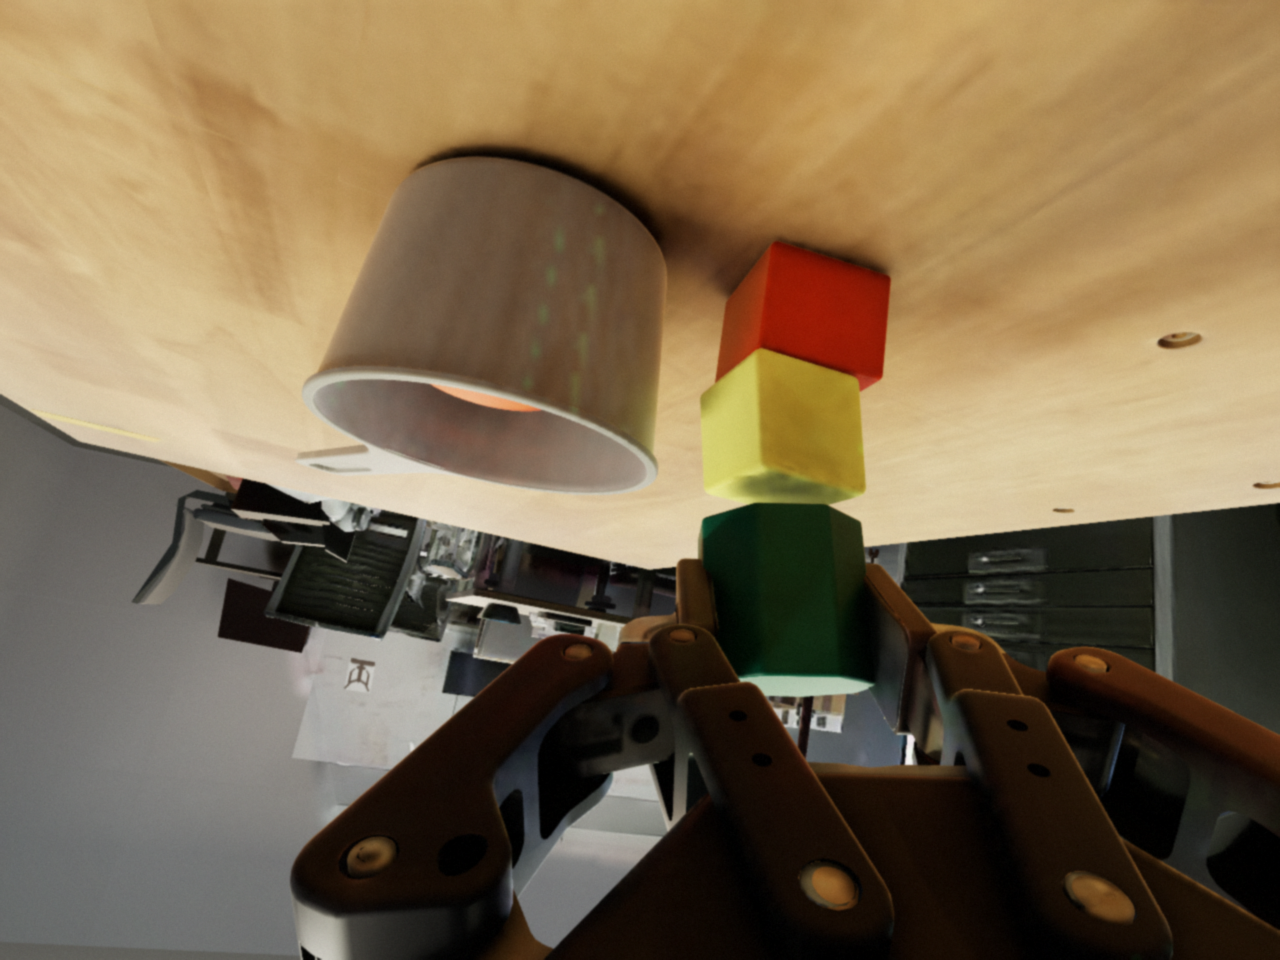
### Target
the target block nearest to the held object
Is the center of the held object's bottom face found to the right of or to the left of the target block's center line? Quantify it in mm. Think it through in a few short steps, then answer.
Leading end at (775, 529), target block at (779, 496)
Gap along the axis ≈ 8.8 mm
Pushed straight on, it lands at (780, 495)
Its miss has a component of 1.1 px to the right
Scale that way ≈ 4.08 px/mm
Offset = 1.1 / 4.08 = 0.3 mm
Answer: 0.3 mm right
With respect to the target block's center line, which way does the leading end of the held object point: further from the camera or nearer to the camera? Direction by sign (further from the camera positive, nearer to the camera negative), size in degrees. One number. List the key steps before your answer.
If it were straight, the held object would be seen about 78° from end-on
It's seen about 71° from end-on
Its rear end leans 78 - 71 = 7° nearer to the camera, so its leading end points further from the camera
Answer: +7
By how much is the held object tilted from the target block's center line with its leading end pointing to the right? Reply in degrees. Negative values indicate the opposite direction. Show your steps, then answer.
Leading end at (775, 529)
30 mm back along its center line: (783, 653)
If it were straight, that would be at (760, 653)
The difference has a component of 22.1 px to the right
At about 4.41 px/mm, that's 22.1 / 4.41 = 5.0 mm
Its rear end leans asin(5.0 / 30) = 10° that way, so its leading end points to the left
Answer: -10
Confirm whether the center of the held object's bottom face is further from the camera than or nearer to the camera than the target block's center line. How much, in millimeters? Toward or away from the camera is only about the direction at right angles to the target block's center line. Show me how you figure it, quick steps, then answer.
Leading end at (775, 529), target block at (779, 496)
Gap along the axis ≈ 8.8 mm
Pushed straight on, it lands at (780, 495)
Its miss has a component of 0.7 px nearer to the camera
Scale that way ≈ 1.01 px/mm
Offset = 0.7 / 1.01 = 0.7 mm
Answer: 0.7 mm nearer
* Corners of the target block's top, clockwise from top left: (702, 494), (761, 469), (868, 497), (792, 517)
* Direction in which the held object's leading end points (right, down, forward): [0.02, -0.92, 0.40]
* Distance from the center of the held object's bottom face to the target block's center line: 0.8 mm
